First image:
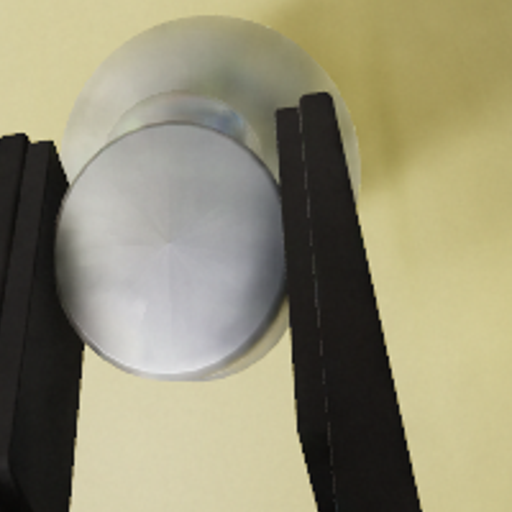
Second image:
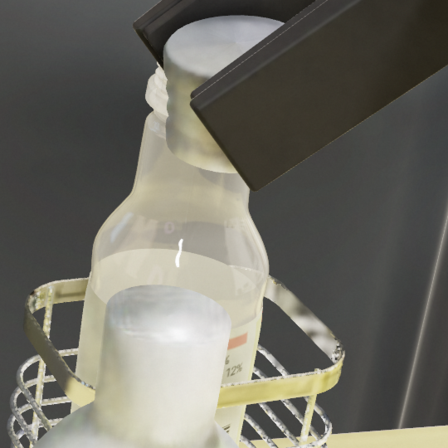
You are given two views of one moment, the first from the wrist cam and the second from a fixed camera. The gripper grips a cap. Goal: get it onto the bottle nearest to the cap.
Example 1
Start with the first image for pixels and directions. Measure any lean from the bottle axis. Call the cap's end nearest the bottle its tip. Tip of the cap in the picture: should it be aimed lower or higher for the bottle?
higher
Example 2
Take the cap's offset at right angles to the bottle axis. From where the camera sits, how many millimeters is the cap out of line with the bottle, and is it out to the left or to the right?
6.9 mm, to the right
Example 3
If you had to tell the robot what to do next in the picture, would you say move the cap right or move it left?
I'd say move it left.
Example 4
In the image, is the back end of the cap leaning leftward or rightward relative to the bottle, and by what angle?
Leftward, 4.0°
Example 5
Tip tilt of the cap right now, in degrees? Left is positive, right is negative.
-4.0°
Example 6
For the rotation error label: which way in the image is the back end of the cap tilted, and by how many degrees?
Left, 4.0°
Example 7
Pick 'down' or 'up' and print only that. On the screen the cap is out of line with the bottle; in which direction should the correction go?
up
